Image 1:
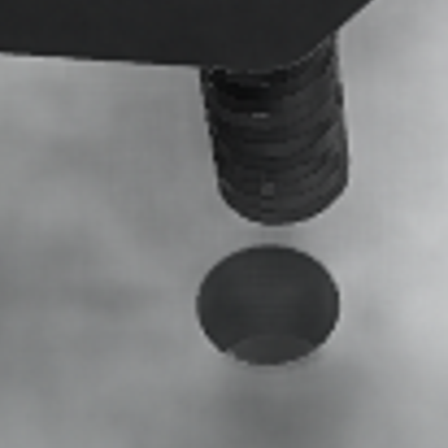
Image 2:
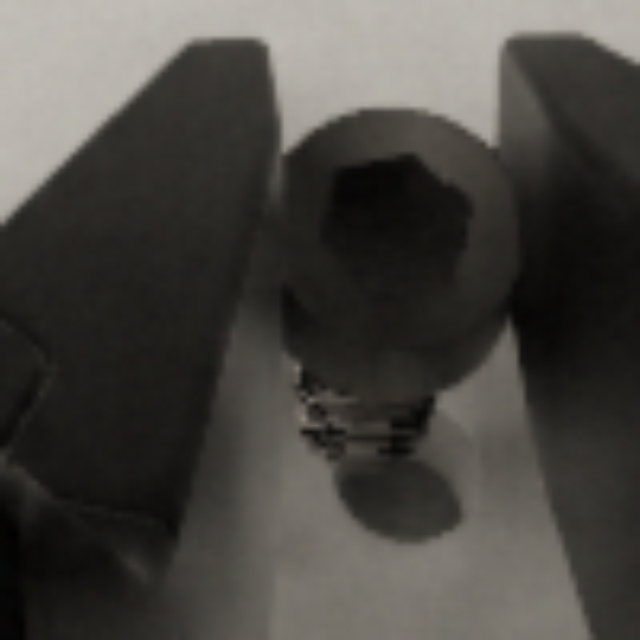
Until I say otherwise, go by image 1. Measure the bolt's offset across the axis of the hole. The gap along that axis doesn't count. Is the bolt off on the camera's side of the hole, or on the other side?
the other side

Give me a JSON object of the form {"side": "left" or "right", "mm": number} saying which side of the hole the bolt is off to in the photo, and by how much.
{"side": "right", "mm": 1.4}

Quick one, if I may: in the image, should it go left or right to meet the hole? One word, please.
left

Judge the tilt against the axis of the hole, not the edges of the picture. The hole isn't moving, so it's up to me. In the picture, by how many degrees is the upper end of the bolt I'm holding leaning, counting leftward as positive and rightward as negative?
3°

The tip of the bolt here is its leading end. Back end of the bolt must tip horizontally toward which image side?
Right

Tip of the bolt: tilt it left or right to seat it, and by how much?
Left by 3°
